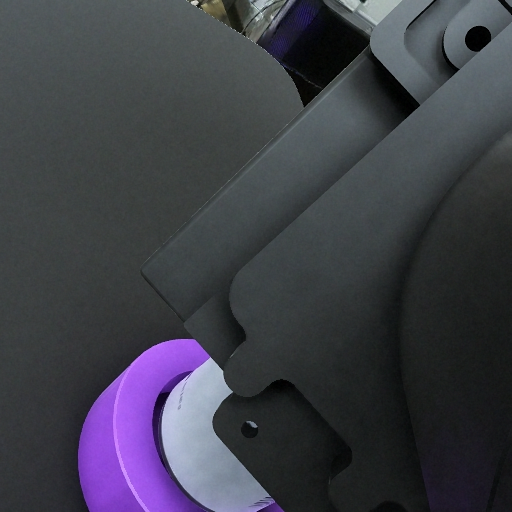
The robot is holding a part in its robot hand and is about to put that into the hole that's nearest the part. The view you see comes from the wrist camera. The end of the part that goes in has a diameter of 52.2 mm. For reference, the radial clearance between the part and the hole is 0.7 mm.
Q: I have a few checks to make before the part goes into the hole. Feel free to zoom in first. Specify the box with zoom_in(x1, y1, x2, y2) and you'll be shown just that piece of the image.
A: zoom_in(50, 252, 310, 512)
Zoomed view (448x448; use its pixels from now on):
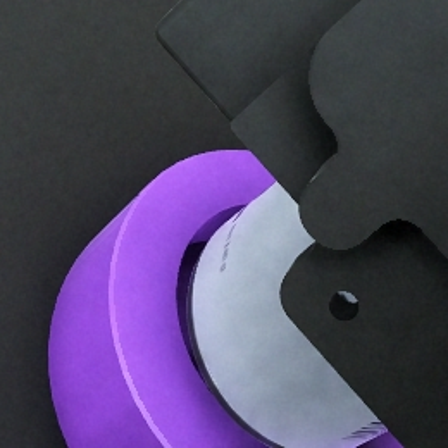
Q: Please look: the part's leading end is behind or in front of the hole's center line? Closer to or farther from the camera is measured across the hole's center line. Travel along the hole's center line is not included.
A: in front
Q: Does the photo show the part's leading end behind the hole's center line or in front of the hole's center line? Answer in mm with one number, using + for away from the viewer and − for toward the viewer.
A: -3.8
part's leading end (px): (290, 330)
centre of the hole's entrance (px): (286, 316)
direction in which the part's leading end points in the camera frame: [-0.61, 0.57, 0.55]
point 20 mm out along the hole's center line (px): (340, 276)
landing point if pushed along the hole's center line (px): (282, 335)
